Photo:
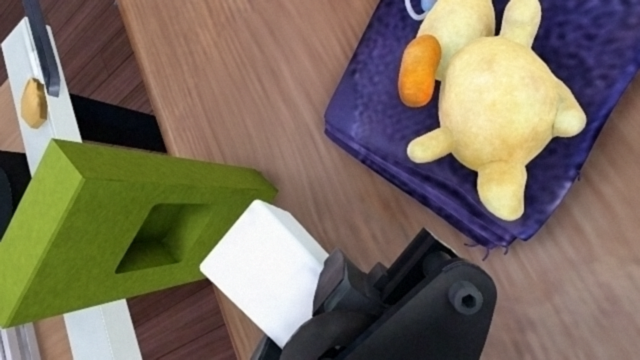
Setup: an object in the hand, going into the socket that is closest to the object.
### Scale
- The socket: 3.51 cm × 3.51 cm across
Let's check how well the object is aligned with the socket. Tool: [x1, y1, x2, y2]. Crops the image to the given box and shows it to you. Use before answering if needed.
[0, 0, 360, 360]
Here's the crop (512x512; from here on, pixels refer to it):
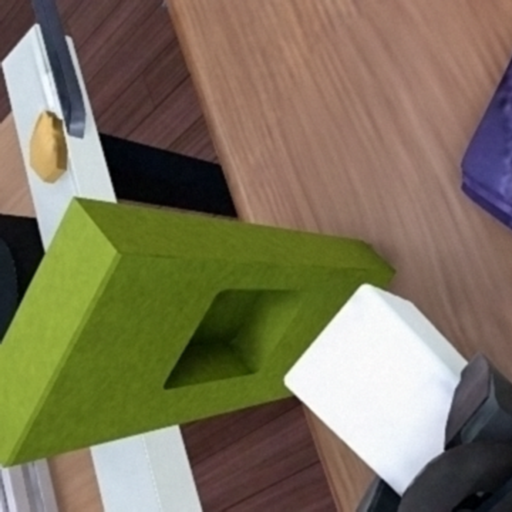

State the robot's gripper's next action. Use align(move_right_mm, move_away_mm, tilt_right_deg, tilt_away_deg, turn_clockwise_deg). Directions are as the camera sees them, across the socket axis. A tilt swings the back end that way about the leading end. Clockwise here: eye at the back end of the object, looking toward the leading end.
align(-22.3, 1.8, 0, -1, -13)

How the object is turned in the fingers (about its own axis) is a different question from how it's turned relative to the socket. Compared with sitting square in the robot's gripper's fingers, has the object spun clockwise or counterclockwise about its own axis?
Clockwise

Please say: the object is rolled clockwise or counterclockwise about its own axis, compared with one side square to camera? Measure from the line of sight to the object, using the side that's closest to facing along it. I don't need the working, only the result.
Counterclockwise

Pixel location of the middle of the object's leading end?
(350, 335)

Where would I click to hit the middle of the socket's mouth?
(241, 336)

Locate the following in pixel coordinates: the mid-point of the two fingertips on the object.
(459, 435)

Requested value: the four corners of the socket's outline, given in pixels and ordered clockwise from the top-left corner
(219, 289), (311, 289), (258, 373), (159, 391)

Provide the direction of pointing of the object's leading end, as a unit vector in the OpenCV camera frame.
[-0.71, -0.60, 0.36]

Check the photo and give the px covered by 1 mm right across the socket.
3.7

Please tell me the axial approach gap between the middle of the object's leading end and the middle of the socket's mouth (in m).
0.0244

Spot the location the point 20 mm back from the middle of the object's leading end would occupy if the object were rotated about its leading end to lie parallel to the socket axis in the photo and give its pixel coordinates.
(397, 383)

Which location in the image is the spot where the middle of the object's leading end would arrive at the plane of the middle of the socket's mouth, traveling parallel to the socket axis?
(299, 283)

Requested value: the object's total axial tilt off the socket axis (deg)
1
